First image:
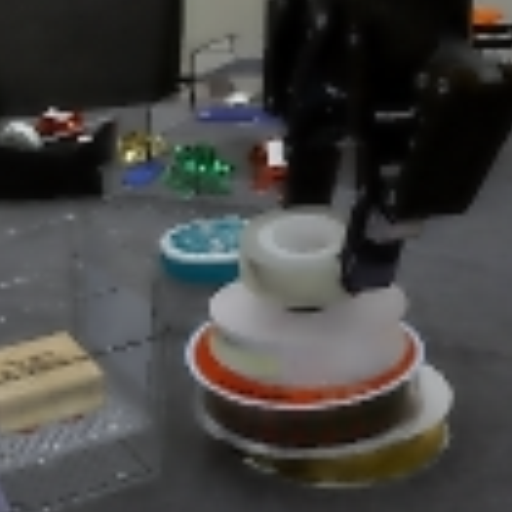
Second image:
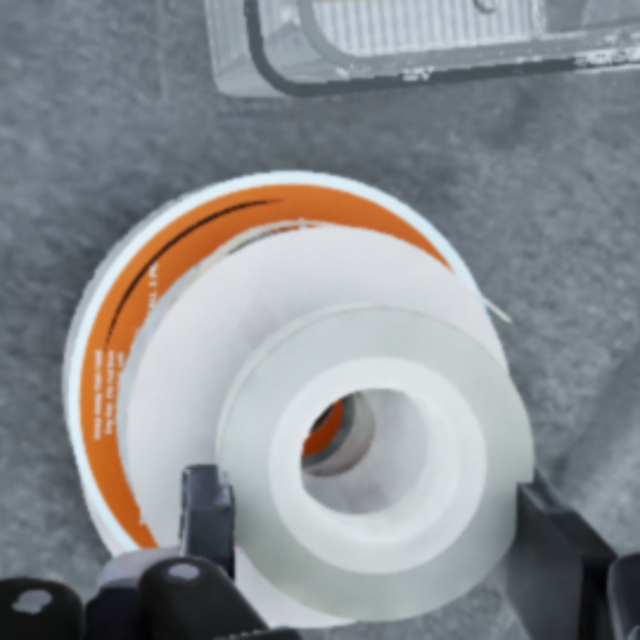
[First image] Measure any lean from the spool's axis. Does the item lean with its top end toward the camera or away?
toward

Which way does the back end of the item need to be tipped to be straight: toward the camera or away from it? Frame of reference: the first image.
The back end needs to be tipped away from the camera.

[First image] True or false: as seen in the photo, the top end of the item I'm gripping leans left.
False

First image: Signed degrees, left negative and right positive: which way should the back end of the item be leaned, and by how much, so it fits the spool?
-2°

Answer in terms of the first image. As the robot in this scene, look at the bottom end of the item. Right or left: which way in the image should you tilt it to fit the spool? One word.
right
